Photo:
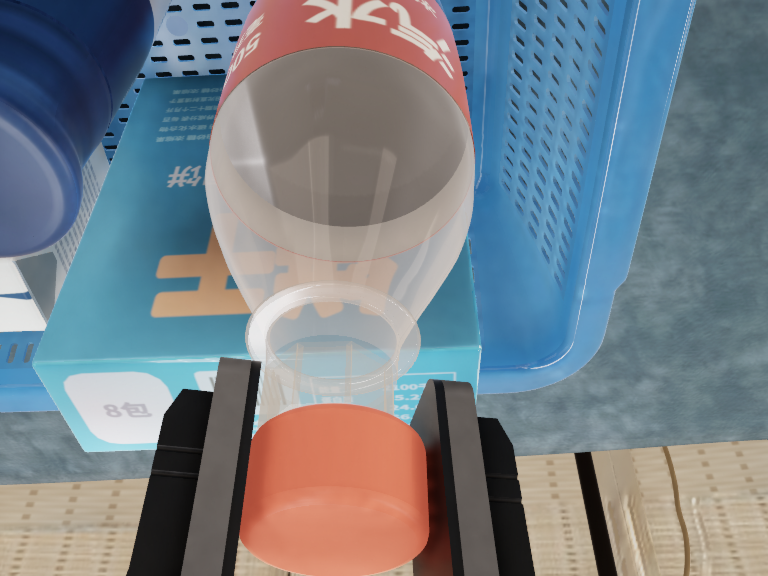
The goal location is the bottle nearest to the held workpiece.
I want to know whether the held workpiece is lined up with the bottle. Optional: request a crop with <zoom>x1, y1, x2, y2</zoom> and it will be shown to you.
<zoom>210, 266, 520, 576</zoom>
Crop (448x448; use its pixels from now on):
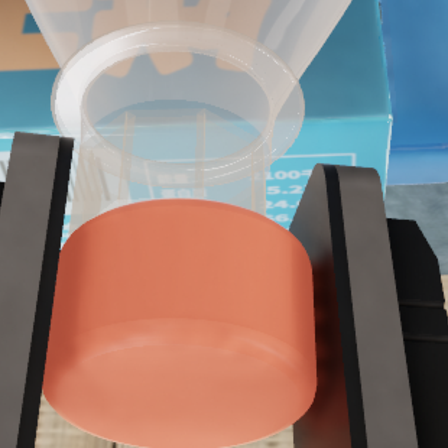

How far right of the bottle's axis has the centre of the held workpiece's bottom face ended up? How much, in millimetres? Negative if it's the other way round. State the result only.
1.9

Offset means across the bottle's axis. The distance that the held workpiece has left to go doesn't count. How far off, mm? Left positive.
-1.9 mm

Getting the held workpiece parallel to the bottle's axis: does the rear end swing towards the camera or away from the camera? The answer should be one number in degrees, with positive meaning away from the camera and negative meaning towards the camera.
-1.0

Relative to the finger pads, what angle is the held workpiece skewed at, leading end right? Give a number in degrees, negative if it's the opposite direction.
1.3
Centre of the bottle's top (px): (169, 254)
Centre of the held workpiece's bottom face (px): (185, 263)
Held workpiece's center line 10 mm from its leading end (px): (181, 343)
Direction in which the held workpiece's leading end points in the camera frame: [0.00, -0.73, 0.68]
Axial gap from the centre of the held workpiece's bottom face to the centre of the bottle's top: 1.2 mm
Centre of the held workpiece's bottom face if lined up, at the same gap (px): (169, 263)
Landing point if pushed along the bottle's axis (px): (185, 254)
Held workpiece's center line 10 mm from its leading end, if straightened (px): (181, 342)
